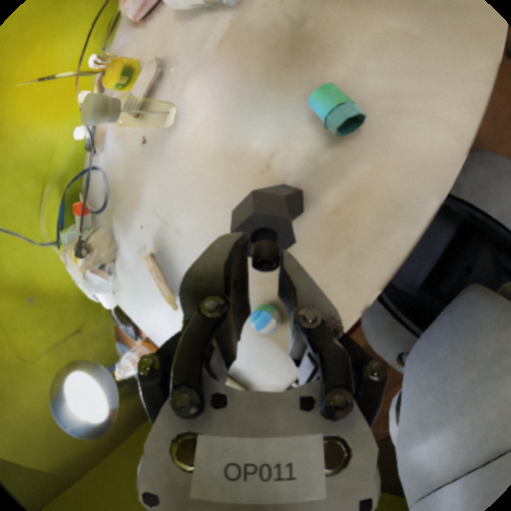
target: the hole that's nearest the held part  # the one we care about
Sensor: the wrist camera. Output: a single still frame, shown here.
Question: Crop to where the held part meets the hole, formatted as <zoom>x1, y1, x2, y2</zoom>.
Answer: <zoom>200, 190, 300, 290</zoom>
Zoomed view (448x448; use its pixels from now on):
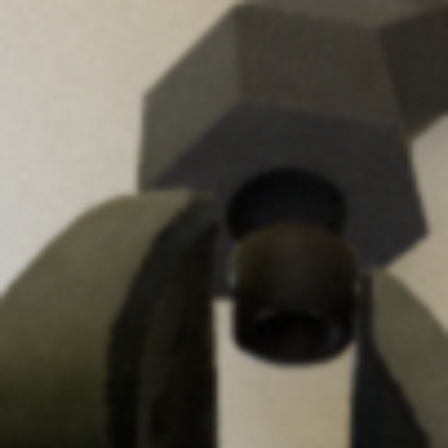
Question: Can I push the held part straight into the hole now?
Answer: No. Tilt the held part's back end 4.9° right and 7.1° to the near side, pivoting on its leading end. Shift the held part 5.0 mm to the far side. Then guide it straight in.
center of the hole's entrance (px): (286, 216)
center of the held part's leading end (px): (294, 263)
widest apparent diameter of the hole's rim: 121 px
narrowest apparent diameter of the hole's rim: 91 px
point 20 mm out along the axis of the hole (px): (295, 320)
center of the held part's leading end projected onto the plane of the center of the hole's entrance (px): (287, 188)
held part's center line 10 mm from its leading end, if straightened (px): (299, 321)
